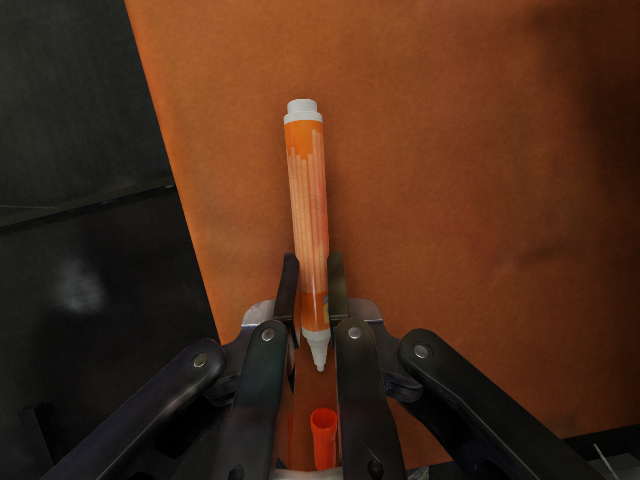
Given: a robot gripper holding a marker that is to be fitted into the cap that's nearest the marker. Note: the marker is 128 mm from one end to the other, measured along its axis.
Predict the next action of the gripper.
Swing the marker's tail end 8° away from the camera, pivoting on its leading end. Then push it straight in.
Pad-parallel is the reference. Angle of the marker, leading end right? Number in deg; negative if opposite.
1
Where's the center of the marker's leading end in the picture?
(320, 369)
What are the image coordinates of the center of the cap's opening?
(323, 418)
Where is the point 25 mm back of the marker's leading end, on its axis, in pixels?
(317, 328)
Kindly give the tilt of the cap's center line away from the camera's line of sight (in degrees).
46
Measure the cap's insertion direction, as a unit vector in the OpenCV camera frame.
[0.03, 0.99, 0.10]
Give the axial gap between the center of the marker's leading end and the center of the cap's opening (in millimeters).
30
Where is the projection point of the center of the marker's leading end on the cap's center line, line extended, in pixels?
(322, 367)
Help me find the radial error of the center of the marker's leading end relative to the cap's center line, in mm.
2
